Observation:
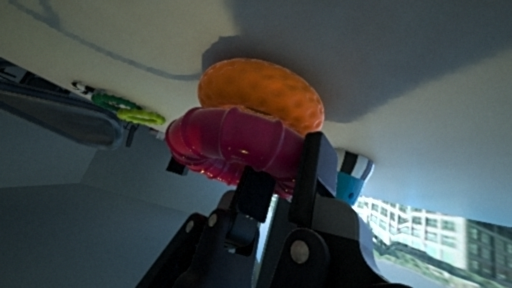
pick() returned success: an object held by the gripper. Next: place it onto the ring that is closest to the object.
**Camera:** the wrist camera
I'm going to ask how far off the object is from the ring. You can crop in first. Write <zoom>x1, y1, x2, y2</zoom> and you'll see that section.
<zoom>150, 0, 360, 210</zoom>
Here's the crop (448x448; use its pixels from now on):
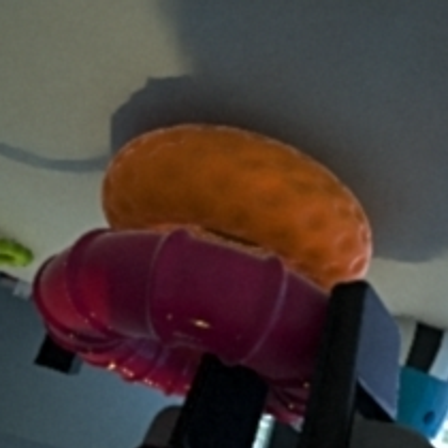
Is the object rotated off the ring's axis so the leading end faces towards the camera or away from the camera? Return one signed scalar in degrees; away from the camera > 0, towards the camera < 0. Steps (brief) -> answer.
If it were straight, the object would be seen about 78° from end-on
It's seen about 66° from end-on
Its tail end leans 78 - 66 = 12° towards the camera, so its leading end points away from the camera
Answer: 12
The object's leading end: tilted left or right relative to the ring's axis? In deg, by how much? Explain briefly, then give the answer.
Leading end at (214, 310)
10 mm back along its center line: (205, 339)
If it were straight, that would be at (204, 340)
The difference has a component of 0.2 px right
At about 3.24 px/mm, that's 0.2 / 3.24 = 0.1 mm
Its tail end leans asin(0.1 / 10) = 1° that way, so its leading end points left
Answer: left, 1 degree
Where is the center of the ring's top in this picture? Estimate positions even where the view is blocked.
(222, 271)
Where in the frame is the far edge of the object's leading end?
(202, 347)
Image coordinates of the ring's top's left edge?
(113, 237)
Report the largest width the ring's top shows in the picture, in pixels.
235 px
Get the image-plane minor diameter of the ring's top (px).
77 px
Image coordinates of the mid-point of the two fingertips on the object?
(303, 314)
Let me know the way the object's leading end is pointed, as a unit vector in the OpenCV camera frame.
[0.25, -0.87, 0.42]
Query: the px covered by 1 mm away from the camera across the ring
0.9
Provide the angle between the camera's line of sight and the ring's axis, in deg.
72 degrees
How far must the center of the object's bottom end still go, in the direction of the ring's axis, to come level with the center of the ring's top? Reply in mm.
14.1 mm
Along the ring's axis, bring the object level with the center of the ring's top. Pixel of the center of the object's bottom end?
(227, 270)
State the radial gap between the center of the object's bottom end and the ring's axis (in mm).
3.2 mm
